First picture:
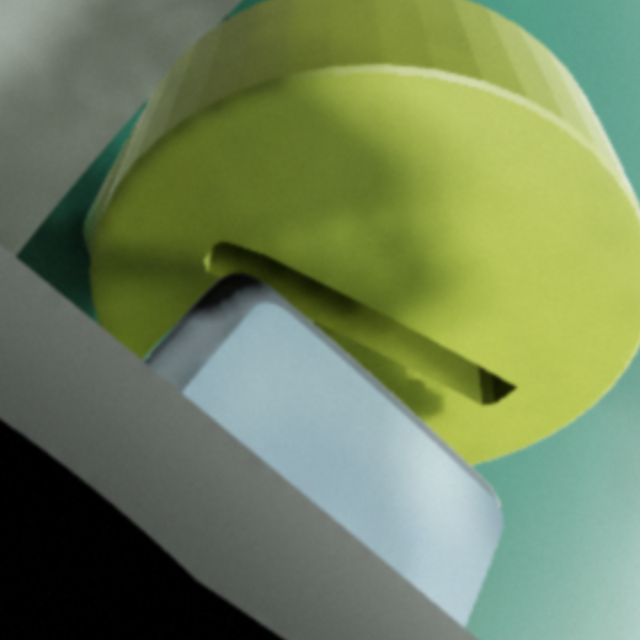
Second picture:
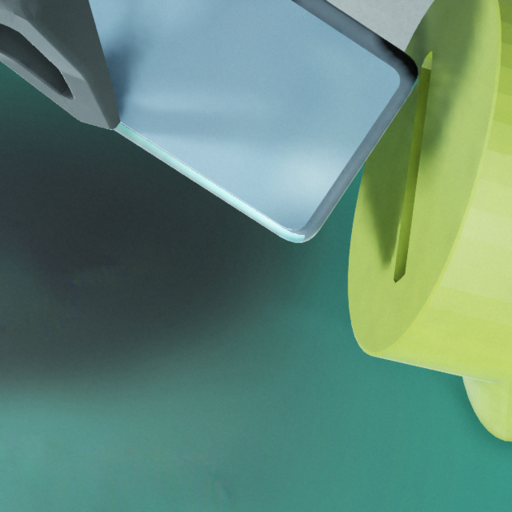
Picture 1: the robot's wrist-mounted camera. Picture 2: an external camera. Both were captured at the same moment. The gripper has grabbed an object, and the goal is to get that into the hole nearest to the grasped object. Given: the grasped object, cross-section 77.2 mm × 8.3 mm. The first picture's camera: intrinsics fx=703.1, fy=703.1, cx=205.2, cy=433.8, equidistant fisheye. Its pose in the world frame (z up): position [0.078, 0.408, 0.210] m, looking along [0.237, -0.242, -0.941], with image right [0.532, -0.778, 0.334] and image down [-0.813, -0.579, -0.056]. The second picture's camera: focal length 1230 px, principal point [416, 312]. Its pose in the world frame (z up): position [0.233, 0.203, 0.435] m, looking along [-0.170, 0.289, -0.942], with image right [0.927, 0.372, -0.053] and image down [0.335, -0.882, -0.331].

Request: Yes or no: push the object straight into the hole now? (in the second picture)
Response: No. Tilt the object's rear end 17° toward the bottom of the picture and 16° toward the viewer, pivoting on its leading end. Shift the object 0.0017 m toward the top of the picture. Then push it straight in.
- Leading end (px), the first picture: [375, 389]
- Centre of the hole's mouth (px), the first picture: [373, 330]
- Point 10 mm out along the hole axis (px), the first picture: [374, 366]
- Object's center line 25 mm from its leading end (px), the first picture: [324, 475]
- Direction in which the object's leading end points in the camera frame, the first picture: [0.52, -0.67, 0.53]
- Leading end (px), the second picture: [368, 156]
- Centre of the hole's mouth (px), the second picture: [413, 163]
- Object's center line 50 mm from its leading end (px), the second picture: [232, 67]
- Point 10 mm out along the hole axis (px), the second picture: [384, 155]
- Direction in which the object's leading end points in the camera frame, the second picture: [0.84, 0.54, 0.07]
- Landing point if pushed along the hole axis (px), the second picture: [412, 168]
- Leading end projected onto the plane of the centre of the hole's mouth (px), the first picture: [375, 335]
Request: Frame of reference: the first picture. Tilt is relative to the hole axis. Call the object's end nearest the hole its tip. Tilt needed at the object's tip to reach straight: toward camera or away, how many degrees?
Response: Toward, 9°
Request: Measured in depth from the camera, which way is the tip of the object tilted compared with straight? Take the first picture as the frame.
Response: Away from the camera
